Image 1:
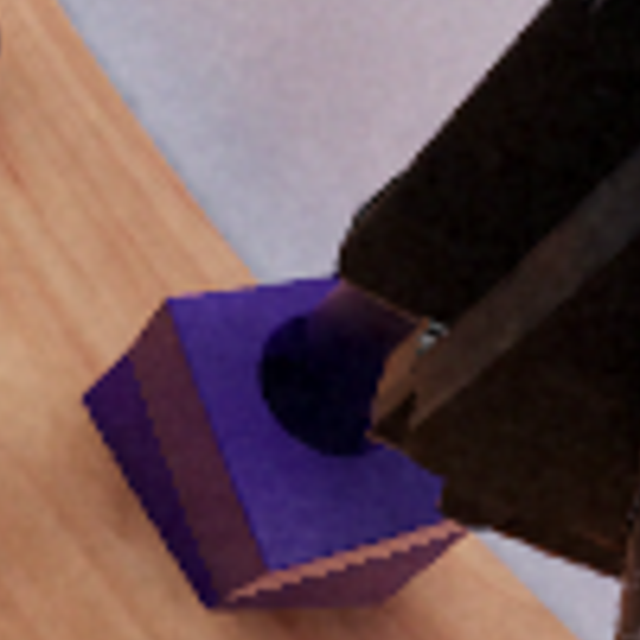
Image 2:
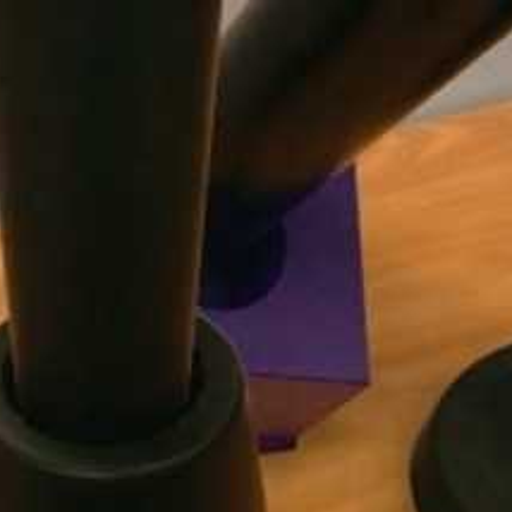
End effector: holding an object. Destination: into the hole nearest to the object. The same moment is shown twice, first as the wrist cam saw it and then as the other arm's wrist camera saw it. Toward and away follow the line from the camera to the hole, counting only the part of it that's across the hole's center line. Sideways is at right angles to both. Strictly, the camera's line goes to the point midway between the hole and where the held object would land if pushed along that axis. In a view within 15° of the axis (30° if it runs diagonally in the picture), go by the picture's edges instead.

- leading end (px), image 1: [372, 352]
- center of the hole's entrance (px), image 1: [334, 383]
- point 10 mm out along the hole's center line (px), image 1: [350, 369]
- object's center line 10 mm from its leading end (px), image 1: [387, 341]
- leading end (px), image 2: [212, 174]
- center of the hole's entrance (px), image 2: [213, 232]
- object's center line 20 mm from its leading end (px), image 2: [260, 126]
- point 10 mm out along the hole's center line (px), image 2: [231, 207]
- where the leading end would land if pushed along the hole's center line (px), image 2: [197, 197]
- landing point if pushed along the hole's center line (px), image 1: [357, 364]
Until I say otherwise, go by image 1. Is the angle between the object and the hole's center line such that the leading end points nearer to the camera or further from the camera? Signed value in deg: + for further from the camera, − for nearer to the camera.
7
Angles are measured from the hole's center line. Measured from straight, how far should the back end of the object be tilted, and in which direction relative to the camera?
7°, away from the camera
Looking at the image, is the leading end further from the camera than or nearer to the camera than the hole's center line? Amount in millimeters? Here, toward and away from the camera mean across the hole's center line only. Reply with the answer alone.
9.0 mm further
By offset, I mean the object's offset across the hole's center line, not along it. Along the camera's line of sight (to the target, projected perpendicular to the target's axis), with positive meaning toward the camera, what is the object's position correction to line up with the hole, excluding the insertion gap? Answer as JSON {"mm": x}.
{"mm": 9.0}
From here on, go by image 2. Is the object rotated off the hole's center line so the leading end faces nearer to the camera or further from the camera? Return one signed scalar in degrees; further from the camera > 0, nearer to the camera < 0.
1
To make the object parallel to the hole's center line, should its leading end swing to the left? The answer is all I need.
no
